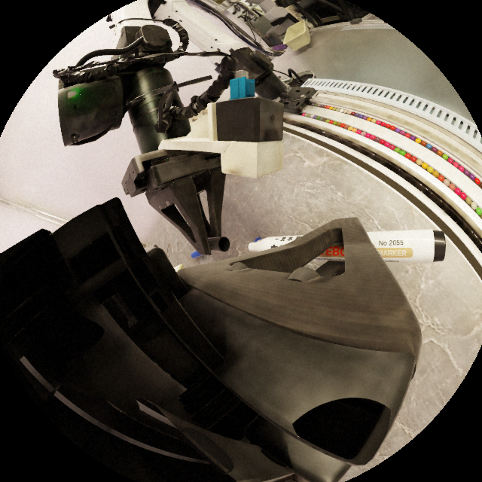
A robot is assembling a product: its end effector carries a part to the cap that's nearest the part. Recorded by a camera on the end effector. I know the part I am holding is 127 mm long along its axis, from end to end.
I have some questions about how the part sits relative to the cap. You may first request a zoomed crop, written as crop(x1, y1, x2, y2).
crop(190, 190, 290, 290)
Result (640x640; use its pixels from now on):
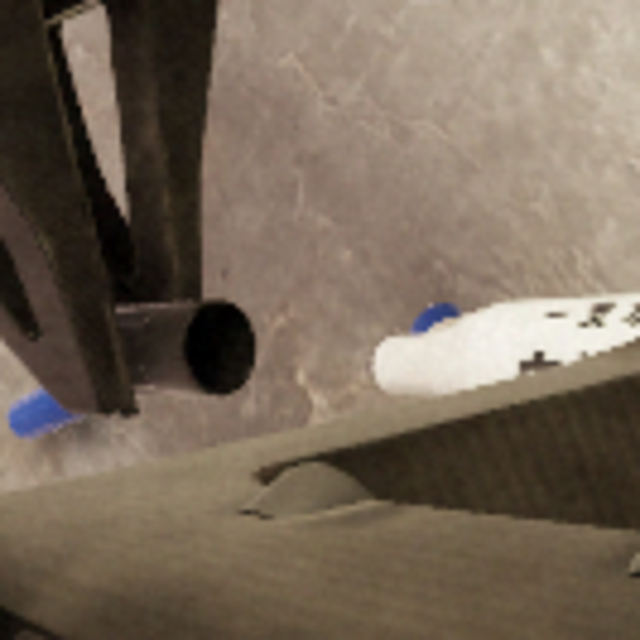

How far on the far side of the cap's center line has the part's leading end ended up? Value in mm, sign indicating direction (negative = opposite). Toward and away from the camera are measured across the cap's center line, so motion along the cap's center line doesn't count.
-2.9

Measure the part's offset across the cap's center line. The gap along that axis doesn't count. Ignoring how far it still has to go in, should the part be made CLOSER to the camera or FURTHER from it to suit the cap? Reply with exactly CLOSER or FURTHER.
FURTHER

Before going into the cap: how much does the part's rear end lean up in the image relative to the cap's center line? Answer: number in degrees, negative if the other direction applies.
0

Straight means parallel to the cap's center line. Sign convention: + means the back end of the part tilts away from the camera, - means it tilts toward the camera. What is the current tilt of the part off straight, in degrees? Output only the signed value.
-7
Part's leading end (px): (368, 365)
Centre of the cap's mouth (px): (220, 347)
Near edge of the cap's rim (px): (186, 348)
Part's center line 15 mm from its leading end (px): (453, 365)
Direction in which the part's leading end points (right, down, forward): [-0.60, 0.02, 0.80]
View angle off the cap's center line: 39°
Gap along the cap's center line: 32.3 mm
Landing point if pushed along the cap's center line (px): (204, 365)
